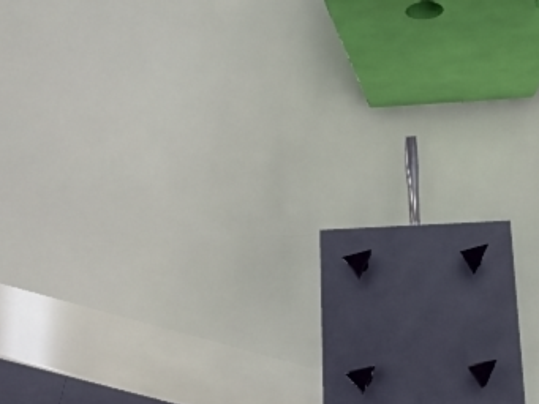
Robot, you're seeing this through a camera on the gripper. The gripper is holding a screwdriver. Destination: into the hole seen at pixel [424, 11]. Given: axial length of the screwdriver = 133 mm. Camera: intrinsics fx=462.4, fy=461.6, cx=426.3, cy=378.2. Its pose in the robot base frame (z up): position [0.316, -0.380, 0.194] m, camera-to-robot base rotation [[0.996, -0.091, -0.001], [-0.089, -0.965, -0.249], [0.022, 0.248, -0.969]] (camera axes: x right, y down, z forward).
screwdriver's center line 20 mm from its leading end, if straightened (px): [414, 213]
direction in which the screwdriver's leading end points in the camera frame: [-0.05, -0.96, -0.28]
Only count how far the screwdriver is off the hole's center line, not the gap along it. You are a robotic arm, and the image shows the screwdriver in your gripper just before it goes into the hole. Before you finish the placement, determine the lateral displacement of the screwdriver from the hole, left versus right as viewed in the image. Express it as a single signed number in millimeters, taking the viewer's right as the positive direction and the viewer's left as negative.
-5 mm
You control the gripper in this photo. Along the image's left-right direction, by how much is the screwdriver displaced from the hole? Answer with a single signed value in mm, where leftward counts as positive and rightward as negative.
+5 mm
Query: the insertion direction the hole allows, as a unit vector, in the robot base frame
[0.03, 1.00, 0.00]
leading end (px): [410, 136]
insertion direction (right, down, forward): [-0.05, -0.97, -0.25]
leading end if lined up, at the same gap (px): [429, 121]
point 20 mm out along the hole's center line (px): [428, 106]
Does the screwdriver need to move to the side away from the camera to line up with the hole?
No
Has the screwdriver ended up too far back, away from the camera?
Yes
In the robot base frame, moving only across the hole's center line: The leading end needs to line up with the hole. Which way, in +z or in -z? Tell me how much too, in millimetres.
+z, 13 mm
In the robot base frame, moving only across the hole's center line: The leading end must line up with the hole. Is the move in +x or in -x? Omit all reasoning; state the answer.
+x
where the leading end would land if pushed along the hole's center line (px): [404, 38]
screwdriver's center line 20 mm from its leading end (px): [414, 213]
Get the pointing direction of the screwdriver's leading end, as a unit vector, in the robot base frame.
[0.04, 1.00, 0.04]
